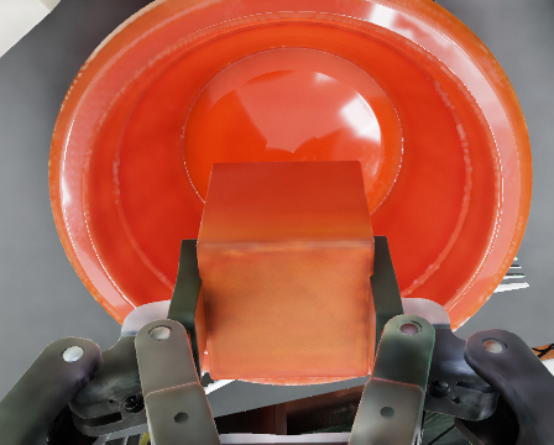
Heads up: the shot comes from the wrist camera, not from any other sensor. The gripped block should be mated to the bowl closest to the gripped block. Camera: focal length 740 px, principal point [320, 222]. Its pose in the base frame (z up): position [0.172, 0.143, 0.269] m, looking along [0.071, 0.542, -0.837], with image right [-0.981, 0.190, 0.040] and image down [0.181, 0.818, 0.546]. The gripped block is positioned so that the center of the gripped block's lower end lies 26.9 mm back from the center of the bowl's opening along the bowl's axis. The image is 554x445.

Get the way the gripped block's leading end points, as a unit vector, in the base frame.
[0.00, 0.02, -1.00]
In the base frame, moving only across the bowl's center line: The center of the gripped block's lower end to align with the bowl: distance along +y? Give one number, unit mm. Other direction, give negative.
13.4
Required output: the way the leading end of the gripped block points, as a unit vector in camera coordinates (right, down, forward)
[-0.03, -0.53, 0.85]
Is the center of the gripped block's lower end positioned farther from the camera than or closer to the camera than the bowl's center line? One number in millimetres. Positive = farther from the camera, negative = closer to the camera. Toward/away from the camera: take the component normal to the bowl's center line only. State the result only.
-13.3
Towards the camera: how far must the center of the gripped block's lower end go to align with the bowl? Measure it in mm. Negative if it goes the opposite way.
-13.3
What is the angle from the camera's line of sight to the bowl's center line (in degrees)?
33°
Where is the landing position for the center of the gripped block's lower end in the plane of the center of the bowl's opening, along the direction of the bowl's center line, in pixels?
[288, 183]
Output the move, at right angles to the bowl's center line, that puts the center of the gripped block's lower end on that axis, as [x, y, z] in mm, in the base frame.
[0.8, 13.4, 0.0]
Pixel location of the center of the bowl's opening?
[293, 215]
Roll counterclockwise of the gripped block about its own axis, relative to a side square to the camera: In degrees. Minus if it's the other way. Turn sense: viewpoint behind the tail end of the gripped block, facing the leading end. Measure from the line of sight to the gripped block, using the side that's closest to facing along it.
2
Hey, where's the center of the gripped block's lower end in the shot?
[288, 225]
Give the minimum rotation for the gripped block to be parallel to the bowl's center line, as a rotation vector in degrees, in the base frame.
[-1, 0, 0]
